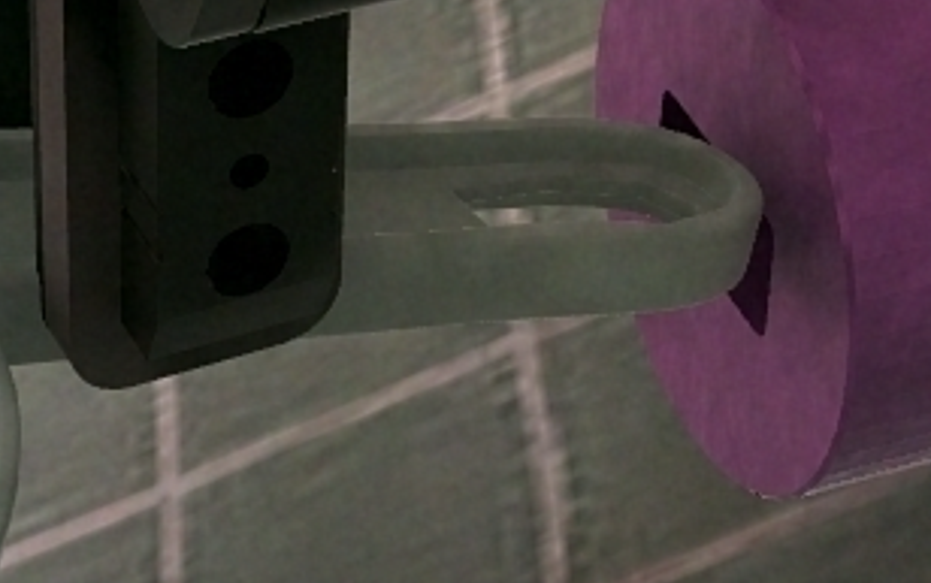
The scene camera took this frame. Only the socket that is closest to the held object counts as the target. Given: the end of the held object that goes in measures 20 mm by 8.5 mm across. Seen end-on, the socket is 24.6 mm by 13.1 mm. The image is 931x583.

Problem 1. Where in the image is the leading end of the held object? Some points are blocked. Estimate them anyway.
(742, 206)
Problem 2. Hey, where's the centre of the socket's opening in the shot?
(713, 211)
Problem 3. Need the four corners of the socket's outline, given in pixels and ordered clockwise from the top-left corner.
(663, 82), (777, 231), (763, 344), (653, 193)
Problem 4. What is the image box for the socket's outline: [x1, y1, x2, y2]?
[653, 82, 777, 344]
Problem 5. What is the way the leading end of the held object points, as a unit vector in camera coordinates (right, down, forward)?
[0.79, -0.01, 0.61]
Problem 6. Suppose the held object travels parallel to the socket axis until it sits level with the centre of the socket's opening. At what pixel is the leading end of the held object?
(754, 204)
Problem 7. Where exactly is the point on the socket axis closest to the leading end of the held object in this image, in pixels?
(701, 214)
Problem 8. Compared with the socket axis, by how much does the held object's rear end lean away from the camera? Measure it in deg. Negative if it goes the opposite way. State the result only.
-13
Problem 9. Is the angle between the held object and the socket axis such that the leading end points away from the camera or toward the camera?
away
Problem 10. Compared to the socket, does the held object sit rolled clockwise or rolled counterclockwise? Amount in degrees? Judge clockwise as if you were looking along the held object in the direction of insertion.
counterclockwise, 2 degrees
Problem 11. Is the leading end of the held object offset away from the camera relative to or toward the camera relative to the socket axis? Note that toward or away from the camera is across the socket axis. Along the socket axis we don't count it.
toward
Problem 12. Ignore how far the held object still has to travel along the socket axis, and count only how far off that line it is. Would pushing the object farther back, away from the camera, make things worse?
No
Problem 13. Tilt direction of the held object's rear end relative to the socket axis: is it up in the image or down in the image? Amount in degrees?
up, 7 degrees
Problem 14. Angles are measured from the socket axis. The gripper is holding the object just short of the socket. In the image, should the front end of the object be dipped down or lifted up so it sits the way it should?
up
